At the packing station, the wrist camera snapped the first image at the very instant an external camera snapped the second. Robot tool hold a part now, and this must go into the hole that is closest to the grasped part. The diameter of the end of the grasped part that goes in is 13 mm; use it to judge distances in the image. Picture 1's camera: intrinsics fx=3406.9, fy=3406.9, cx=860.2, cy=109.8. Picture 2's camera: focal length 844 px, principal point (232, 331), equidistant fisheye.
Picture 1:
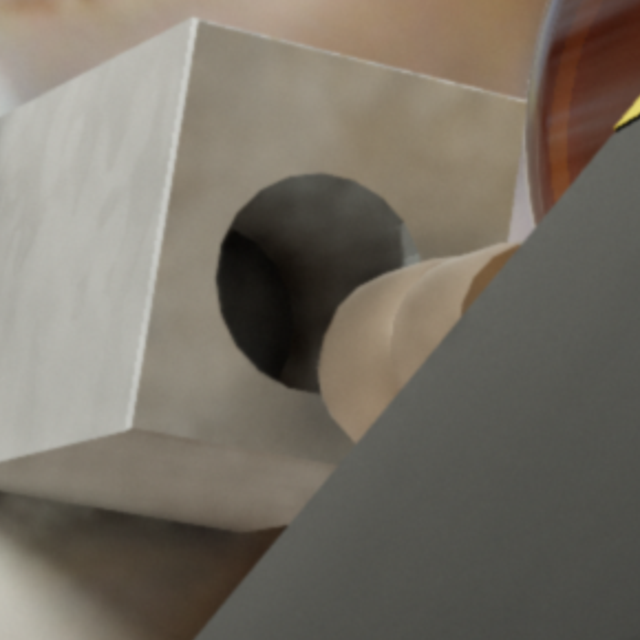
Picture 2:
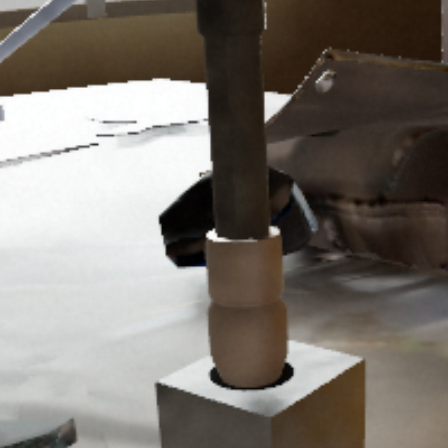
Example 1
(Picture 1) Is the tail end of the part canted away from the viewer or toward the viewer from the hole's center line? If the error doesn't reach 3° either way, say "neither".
neither

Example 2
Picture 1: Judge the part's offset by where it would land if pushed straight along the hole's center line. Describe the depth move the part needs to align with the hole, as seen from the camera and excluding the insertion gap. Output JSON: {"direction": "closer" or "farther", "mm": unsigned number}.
{"direction": "closer", "mm": 1.6}

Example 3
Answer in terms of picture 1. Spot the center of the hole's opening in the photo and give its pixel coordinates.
(321, 283)

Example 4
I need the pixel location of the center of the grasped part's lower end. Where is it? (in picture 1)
(380, 376)

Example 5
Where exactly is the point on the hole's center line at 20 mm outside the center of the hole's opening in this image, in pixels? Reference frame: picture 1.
(443, 245)

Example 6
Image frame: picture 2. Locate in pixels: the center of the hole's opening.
(251, 372)

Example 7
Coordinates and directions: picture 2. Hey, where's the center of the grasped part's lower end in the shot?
(250, 381)

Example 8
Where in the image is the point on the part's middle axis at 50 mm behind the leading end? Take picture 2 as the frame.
(234, 79)

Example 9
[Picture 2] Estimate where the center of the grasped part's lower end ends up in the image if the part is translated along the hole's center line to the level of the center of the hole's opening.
(251, 390)

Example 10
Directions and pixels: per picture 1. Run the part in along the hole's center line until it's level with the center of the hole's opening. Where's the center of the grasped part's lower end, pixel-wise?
(370, 378)

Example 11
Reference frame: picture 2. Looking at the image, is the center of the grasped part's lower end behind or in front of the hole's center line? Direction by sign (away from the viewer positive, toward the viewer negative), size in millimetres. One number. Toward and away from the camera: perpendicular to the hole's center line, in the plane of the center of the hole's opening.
-7.4
